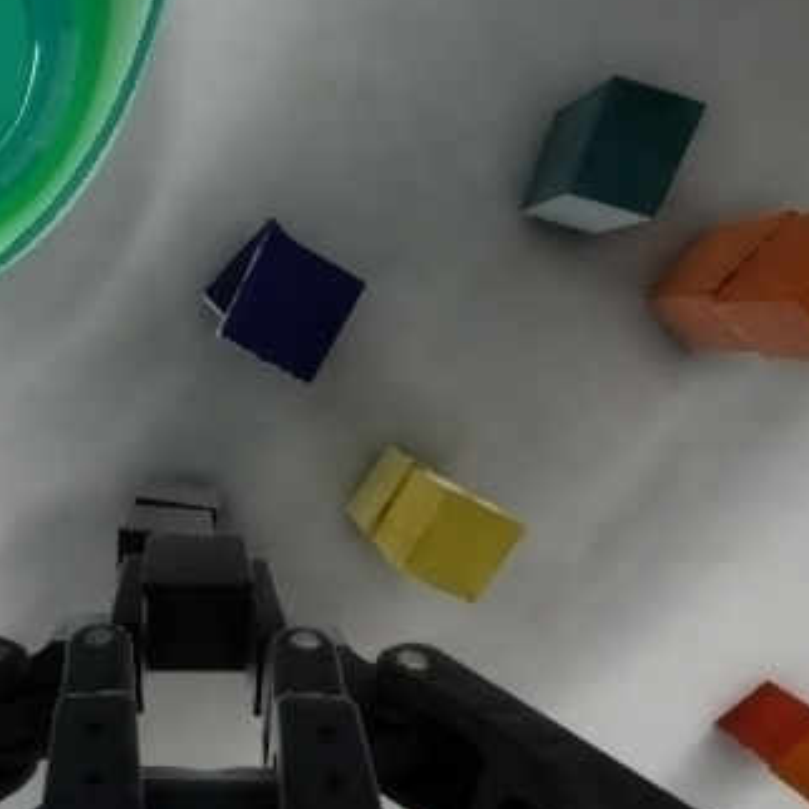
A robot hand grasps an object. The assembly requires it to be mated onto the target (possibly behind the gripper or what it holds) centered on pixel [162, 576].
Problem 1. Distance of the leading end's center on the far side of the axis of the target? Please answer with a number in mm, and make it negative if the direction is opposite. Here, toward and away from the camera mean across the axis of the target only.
-2.6
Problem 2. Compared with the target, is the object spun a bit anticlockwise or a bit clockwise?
anticlockwise
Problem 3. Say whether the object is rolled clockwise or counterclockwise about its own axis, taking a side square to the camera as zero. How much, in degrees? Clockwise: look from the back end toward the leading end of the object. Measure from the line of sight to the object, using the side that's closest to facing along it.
2 degrees clockwise
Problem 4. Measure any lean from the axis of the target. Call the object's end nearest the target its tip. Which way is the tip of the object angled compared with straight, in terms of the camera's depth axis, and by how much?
Toward the camera, 7°
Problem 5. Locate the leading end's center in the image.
[195, 575]
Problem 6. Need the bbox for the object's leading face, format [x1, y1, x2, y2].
[147, 532, 245, 615]
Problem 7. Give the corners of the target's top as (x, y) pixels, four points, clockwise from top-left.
[117, 528], [213, 536], [205, 621], [114, 614]
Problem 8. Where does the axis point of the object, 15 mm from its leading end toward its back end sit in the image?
[196, 605]
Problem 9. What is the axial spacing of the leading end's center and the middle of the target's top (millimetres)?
3.4
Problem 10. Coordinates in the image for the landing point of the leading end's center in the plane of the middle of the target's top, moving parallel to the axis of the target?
[195, 570]
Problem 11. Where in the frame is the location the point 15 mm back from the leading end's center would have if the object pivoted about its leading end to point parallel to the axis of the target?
[195, 598]
